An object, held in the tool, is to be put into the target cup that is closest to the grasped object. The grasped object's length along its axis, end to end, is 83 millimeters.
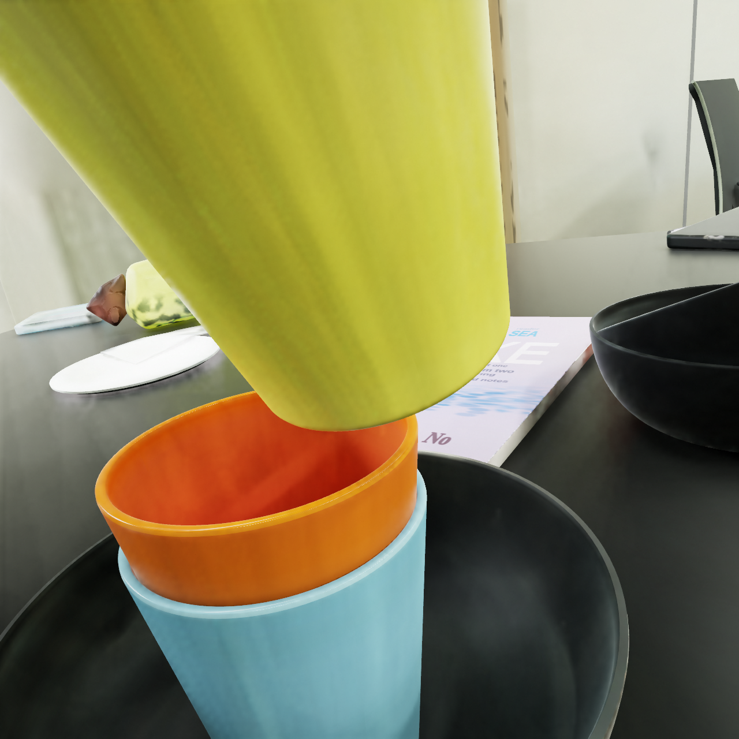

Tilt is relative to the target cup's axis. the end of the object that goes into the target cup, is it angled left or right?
right
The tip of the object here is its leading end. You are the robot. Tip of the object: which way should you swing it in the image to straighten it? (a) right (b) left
b
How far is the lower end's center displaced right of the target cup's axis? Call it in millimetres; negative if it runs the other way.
31
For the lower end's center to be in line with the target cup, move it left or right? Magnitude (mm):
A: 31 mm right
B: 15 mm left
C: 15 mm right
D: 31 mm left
D
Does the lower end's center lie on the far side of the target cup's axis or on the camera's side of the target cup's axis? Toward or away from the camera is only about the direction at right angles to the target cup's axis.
Camera's side
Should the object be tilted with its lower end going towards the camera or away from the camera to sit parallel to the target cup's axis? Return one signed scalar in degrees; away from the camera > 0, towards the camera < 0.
-13
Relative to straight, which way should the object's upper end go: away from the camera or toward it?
Its upper end should go away from the camera.
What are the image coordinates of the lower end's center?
(383, 346)
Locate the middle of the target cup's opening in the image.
(261, 438)
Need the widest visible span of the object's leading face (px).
258
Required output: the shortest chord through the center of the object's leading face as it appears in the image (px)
133
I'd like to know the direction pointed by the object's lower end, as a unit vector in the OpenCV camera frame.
[0.33, 0.78, 0.53]
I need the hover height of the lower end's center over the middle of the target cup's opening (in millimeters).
23
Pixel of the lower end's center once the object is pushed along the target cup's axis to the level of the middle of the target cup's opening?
(396, 441)
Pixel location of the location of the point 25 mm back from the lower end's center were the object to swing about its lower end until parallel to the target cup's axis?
(366, 229)
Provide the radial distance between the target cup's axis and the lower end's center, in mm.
35
